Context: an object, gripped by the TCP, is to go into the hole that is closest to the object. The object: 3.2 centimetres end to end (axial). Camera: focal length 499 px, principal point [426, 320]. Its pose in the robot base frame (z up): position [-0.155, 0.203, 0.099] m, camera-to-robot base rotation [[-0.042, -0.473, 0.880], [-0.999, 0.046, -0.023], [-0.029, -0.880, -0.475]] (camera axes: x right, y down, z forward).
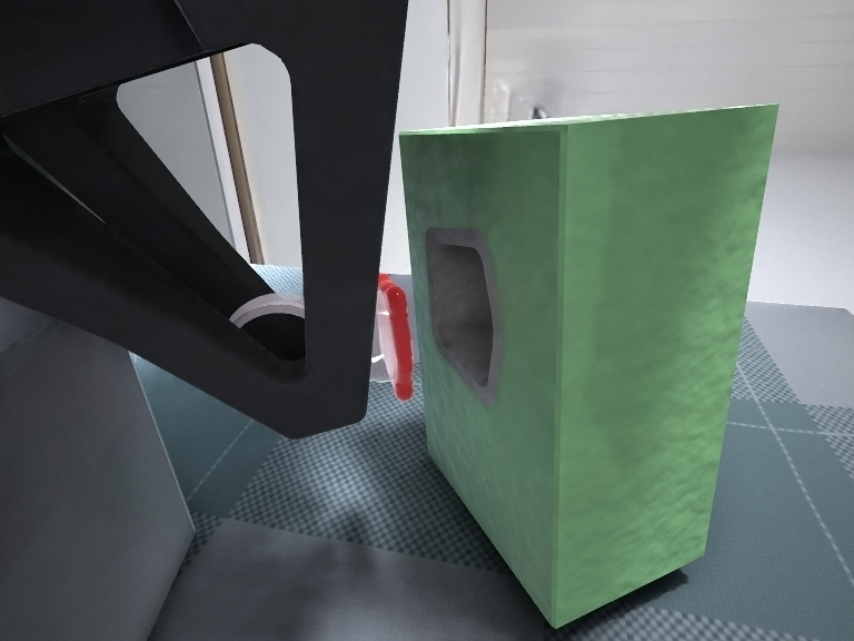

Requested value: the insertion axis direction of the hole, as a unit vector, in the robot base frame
[0.35, -0.94, 0.00]
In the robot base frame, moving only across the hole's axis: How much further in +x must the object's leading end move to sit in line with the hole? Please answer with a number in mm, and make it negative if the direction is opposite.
1.4
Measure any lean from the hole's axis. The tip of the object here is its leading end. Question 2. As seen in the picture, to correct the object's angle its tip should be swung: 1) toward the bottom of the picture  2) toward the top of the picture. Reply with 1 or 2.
2
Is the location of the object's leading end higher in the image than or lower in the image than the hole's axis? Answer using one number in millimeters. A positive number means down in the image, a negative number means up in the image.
1.7
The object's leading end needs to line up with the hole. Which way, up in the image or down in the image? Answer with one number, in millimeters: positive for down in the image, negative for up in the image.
-1.7
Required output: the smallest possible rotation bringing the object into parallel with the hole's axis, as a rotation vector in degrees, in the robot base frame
[0, 0, 8]
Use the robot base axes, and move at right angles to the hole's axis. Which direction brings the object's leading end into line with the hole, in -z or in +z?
+z
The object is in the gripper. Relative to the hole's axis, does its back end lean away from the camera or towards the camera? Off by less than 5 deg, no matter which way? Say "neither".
away
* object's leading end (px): [403, 332]
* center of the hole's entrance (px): [460, 309]
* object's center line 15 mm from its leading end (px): [321, 345]
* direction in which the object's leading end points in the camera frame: [0.96, -0.15, 0.22]
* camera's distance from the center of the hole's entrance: 9.8 cm
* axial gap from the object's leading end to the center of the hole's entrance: 12.6 mm
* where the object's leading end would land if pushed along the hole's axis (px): [463, 317]
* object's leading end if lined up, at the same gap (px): [399, 323]
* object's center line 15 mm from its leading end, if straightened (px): [323, 350]
